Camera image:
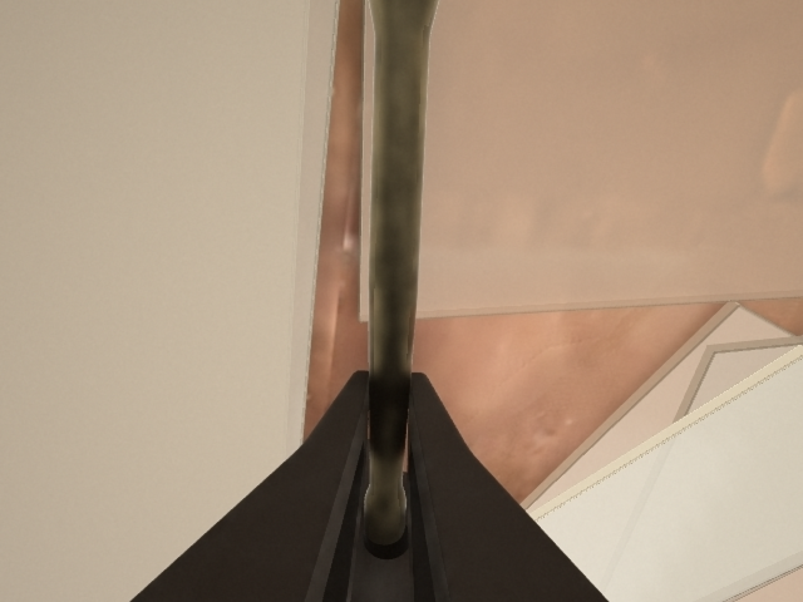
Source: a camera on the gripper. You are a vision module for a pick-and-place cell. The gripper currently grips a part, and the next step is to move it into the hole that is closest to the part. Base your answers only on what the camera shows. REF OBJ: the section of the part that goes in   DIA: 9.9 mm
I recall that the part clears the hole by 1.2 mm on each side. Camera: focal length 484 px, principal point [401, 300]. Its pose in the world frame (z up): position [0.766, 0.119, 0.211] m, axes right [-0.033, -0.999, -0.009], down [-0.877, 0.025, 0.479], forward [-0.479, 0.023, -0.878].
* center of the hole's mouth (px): [386, 536]
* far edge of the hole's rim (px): [388, 515]
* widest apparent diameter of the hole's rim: 48 px
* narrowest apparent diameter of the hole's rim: 44 px
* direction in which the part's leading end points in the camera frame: [-0.04, 0.93, 0.37]
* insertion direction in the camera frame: [-0.07, 0.88, 0.48]
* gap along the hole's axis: 0.50 cm
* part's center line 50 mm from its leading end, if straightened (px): [397, 365]
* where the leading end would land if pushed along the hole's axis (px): [383, 542]
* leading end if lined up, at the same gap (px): [387, 523]

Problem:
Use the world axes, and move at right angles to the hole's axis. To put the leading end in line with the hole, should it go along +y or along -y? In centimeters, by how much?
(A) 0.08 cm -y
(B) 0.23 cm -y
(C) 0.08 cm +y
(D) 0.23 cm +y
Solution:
A

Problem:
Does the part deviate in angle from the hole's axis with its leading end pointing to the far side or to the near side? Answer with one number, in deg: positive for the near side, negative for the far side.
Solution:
7

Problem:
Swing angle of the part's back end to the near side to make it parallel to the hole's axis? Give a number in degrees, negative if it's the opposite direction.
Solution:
7

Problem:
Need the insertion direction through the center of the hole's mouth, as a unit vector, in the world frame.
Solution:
[-0.99, 0.10, 0.00]

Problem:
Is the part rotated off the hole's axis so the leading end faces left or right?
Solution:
right

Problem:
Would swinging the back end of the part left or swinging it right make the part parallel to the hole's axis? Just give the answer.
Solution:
right

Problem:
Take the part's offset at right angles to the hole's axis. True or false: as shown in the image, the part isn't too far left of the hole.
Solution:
False

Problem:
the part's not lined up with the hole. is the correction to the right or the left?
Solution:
to the right

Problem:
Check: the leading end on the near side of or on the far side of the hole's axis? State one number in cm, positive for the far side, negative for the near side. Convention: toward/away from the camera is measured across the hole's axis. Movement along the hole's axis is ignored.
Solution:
-0.17

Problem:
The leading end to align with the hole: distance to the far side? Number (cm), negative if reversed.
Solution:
0.17
